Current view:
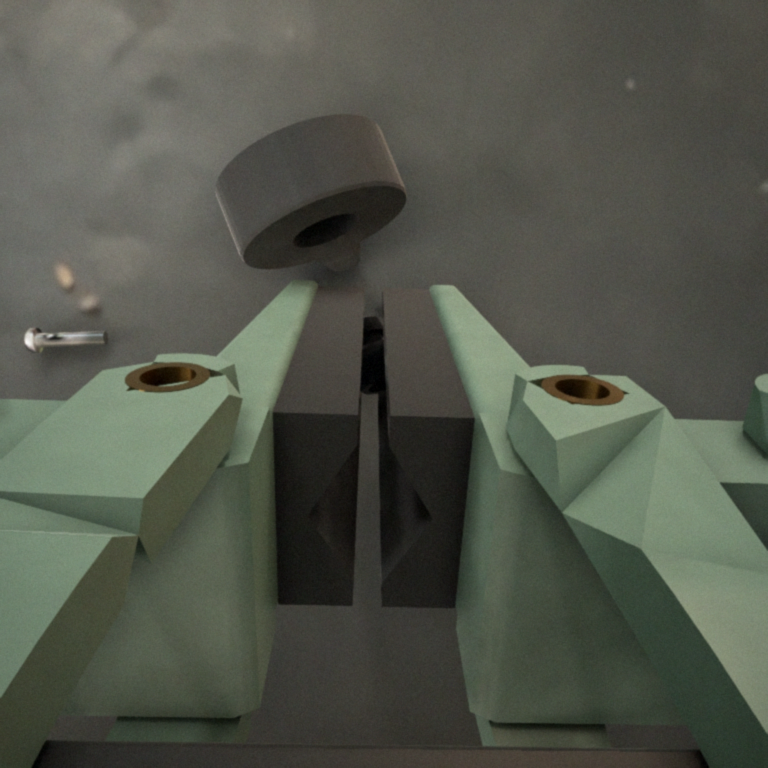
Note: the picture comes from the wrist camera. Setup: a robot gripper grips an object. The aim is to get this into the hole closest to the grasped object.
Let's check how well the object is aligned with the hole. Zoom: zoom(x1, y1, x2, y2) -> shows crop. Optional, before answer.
zoom(170, 200, 480, 510)
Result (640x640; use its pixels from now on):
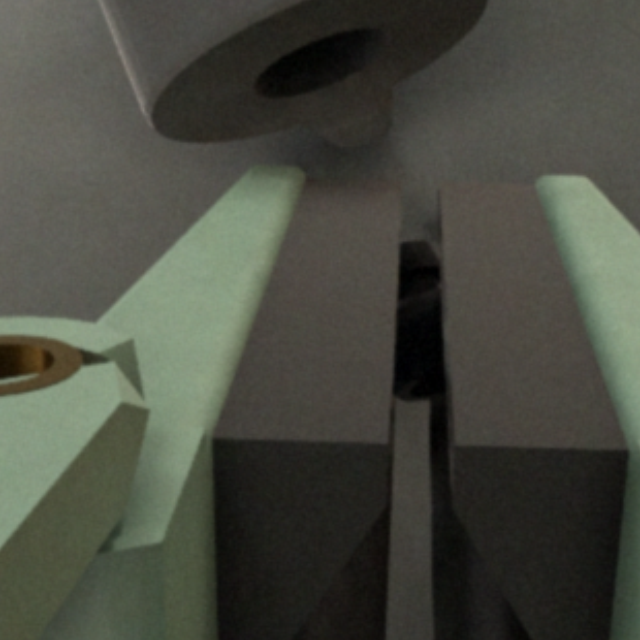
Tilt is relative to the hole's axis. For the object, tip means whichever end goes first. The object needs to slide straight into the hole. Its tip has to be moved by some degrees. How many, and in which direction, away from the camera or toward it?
13 degrees, toward the camera.
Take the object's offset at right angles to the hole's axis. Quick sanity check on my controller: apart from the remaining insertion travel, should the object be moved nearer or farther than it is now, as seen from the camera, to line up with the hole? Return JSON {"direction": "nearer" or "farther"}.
{"direction": "farther"}
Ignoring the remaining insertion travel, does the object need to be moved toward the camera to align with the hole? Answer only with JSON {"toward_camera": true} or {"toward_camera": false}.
{"toward_camera": false}
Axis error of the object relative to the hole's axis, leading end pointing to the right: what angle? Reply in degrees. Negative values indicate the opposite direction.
3
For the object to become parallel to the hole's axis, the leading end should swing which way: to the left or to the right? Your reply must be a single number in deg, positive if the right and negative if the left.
-3
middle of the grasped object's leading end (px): [399, 250]
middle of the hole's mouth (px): [322, 64]
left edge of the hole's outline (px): [253, 92]
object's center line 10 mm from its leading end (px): [438, 365]
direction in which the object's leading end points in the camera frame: [-0.31, -0.91, 0.28]
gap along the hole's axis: 16.7 mm
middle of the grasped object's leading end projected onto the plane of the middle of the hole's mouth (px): [322, 58]
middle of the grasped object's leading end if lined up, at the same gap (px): [399, 254]
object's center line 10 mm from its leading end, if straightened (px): [446, 367]
